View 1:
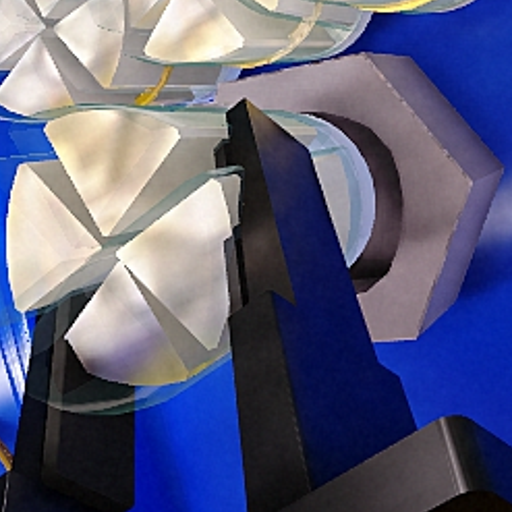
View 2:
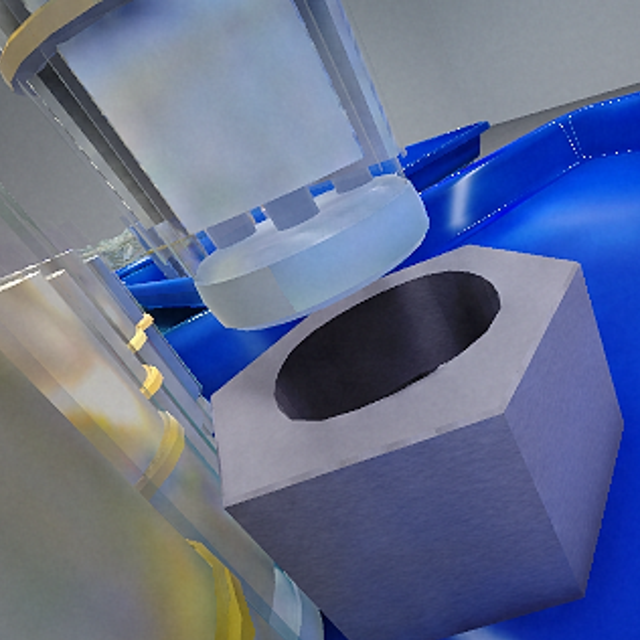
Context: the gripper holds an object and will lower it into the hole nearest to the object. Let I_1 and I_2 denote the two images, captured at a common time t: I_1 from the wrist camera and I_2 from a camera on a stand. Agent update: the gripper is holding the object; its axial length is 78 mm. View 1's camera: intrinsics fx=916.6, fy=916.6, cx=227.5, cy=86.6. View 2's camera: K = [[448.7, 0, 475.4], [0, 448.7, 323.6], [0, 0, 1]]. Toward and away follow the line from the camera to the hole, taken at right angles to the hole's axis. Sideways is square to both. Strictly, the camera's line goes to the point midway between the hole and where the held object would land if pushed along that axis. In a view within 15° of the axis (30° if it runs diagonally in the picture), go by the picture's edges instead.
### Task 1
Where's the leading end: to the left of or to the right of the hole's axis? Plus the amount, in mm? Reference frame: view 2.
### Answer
3.0 mm left

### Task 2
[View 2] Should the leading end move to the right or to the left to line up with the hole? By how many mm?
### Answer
3.0 mm right
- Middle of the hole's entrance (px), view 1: (311, 205)
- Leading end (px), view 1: (293, 199)
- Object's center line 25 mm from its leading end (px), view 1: (242, 213)
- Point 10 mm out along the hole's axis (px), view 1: (294, 210)
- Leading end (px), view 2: (331, 270)
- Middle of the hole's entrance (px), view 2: (385, 331)
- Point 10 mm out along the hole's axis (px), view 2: (359, 283)
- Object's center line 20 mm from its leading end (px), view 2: (262, 150)
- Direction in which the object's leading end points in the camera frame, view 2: [0.35, 0.82, 0.46]
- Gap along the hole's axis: 13.7 mm
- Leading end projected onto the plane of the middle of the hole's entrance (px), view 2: (369, 337)
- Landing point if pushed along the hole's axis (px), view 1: (316, 192)
